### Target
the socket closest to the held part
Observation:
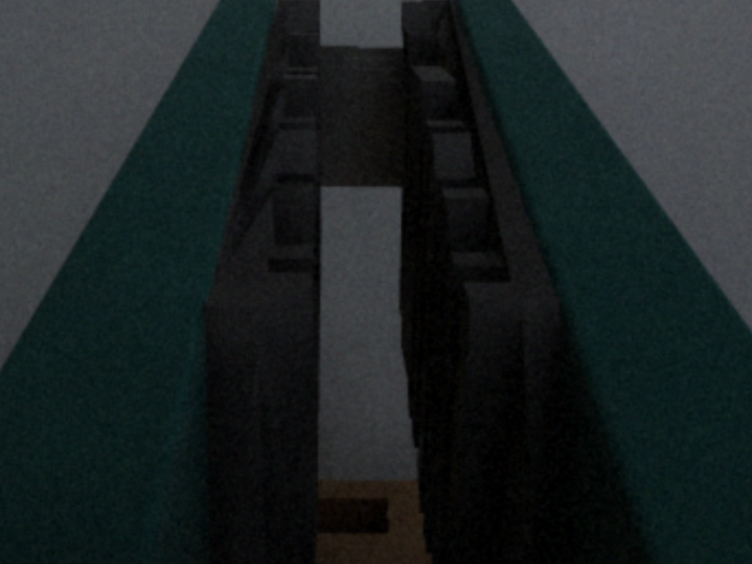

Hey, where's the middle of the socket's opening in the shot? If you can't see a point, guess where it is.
(336, 515)

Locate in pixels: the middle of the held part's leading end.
(356, 173)

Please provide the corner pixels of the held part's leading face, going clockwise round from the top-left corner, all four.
(309, 160), (403, 161), (406, 187), (306, 186)

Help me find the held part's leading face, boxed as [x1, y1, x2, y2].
[306, 160, 406, 187]

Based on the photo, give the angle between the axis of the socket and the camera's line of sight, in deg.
57 degrees

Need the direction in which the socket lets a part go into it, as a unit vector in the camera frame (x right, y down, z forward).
[0.02, 0.99, 0.15]

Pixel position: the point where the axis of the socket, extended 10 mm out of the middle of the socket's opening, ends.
(334, 416)

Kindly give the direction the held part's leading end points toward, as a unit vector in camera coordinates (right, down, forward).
[0.02, 0.91, 0.42]

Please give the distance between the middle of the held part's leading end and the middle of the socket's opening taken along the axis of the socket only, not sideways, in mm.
32.7 mm

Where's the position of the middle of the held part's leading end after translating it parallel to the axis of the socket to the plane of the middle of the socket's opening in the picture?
(361, 502)

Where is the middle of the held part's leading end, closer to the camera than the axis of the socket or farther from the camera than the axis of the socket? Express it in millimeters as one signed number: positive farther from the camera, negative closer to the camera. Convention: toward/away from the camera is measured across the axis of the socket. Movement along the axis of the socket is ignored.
2.1

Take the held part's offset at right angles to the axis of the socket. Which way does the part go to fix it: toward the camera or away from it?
Toward the camera, 2.1 mm.

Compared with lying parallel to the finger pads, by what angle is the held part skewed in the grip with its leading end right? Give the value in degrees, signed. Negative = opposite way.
0

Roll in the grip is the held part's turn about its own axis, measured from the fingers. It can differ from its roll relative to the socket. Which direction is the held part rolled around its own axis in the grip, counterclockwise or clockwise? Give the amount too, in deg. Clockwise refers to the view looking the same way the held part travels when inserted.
0 degrees

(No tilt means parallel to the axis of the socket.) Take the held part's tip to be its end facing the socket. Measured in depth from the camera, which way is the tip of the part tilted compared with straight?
Away from the camera

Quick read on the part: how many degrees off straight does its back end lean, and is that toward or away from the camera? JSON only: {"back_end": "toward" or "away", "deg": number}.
{"back_end": "toward", "deg": 16}
